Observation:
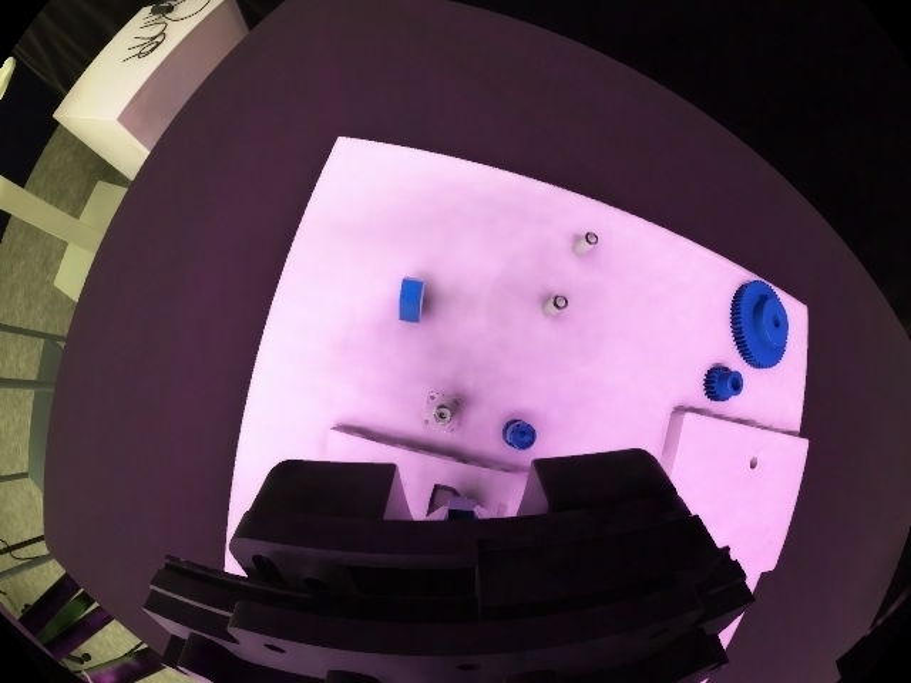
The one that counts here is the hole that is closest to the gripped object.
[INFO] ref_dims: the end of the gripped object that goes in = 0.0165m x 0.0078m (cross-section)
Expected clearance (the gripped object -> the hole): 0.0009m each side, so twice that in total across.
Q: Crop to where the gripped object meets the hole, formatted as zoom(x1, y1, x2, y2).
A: zoom(380, 440, 530, 590)
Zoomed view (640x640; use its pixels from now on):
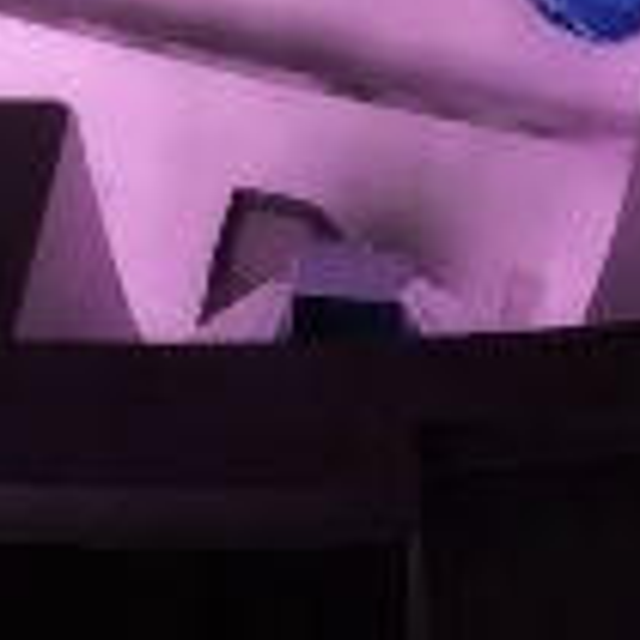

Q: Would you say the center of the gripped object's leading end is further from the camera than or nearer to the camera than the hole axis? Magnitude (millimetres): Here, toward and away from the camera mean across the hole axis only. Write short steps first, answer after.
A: Leading end at (341, 308), hole at (272, 290)
Gap along the axis ≈ 1.5 mm
Pushed straight in, it lands at (340, 304)
Its miss has a component of 25.6 px further from the camera
Scale that way ≈ 8.04 px/mm
Offset = 25.6 / 8.04 = 3.2 mm
=> Further, 3.2 mm

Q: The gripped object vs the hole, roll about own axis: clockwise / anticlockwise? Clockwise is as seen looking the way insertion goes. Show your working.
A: Across its leading end, its midline runs from (306, 305) to (376, 310)
Matched to the hole, that would run from (307, 300) to (375, 315)
So it's rolled about 9° anticlockwise
=> Anticlockwise

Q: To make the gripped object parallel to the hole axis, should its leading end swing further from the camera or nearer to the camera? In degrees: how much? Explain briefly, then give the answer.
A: Leading end at (341, 308)
10 mm back along its center line: (342, 338)
If it were straight, that would be at (349, 338)
The difference has a component of 1.5 px nearer to the camera
At about 8.41 px/mm, that's 1.5 / 8.41 = 0.2 mm
Its rear end leans asin(0.2 / 10) = 1° that way, so its leading end points further from the camera
=> Nearer, 1°

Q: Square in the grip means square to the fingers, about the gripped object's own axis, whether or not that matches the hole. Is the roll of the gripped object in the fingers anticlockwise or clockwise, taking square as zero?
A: Clockwise
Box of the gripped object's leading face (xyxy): [301, 238, 380, 374]
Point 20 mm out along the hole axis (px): (281, 353)
